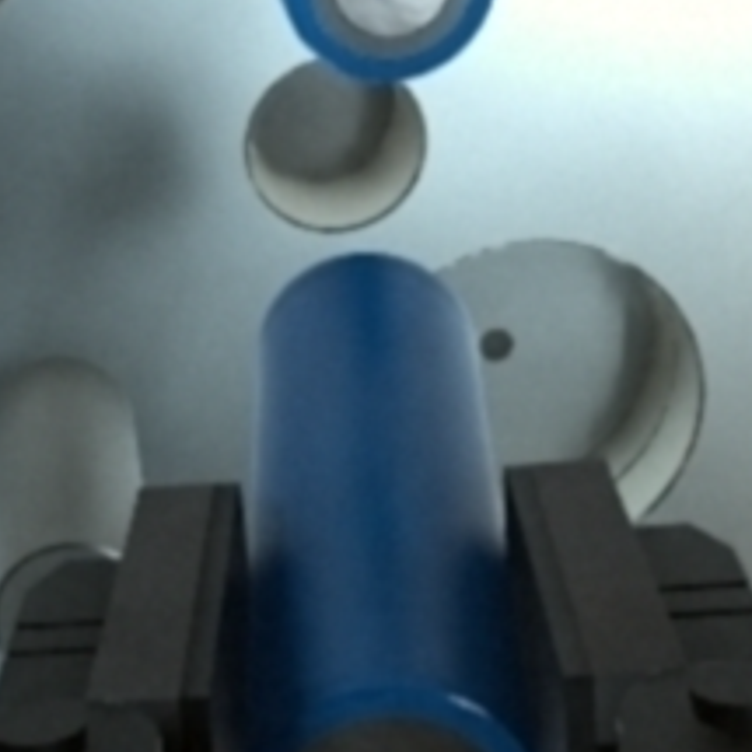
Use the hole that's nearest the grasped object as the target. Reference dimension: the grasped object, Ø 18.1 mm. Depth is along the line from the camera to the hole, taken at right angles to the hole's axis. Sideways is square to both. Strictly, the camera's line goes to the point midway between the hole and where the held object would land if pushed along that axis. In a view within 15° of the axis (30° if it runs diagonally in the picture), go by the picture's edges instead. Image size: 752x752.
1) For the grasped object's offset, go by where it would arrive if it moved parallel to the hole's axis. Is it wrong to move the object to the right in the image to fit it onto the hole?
No
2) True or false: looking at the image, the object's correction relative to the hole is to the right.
True
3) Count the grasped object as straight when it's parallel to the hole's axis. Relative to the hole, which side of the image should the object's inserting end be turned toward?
Left
